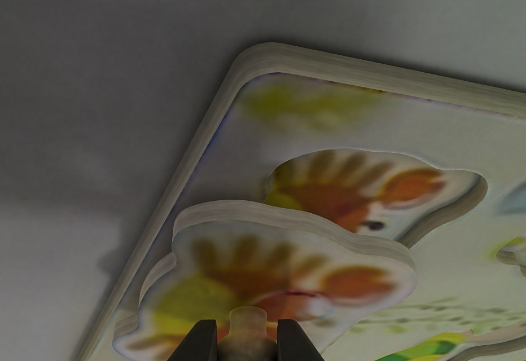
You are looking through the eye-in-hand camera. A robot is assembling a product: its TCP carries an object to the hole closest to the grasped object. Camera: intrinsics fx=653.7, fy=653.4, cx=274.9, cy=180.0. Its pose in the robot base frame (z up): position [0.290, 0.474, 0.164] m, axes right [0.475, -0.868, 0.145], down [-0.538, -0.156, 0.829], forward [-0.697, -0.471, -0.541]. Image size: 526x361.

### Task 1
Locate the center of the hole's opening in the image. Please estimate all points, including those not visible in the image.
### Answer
(330, 243)
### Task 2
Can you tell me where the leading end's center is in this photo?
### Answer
(255, 300)
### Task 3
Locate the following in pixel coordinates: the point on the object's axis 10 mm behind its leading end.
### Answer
(254, 351)
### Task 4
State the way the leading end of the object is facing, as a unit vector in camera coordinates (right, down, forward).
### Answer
[-0.01, -0.78, 0.62]
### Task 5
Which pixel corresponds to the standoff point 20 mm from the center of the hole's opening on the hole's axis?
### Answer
(351, 341)
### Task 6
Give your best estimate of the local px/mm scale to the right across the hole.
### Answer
5.1
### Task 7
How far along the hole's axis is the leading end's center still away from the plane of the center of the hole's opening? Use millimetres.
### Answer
9.7 mm
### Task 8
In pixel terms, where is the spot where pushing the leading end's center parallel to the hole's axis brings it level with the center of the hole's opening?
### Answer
(249, 254)
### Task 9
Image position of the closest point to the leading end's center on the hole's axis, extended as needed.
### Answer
(340, 288)
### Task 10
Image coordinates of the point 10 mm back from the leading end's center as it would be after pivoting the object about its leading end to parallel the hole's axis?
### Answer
(262, 352)
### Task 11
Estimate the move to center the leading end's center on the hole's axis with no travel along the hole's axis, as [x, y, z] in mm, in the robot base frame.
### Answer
[7.9, -14.1, 0.0]
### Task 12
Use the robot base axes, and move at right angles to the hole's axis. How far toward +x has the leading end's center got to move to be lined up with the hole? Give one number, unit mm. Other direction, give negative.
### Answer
7.9
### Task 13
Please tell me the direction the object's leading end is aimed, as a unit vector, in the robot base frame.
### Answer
[-0.02, -0.17, -0.99]
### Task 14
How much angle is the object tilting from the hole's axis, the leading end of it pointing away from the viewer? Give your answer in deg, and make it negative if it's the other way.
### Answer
6
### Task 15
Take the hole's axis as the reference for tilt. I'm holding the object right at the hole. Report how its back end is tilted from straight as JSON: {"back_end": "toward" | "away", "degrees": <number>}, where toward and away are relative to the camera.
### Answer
{"back_end": "toward", "degrees": 6}
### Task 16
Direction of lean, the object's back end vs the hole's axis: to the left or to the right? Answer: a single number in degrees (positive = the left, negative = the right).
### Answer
7
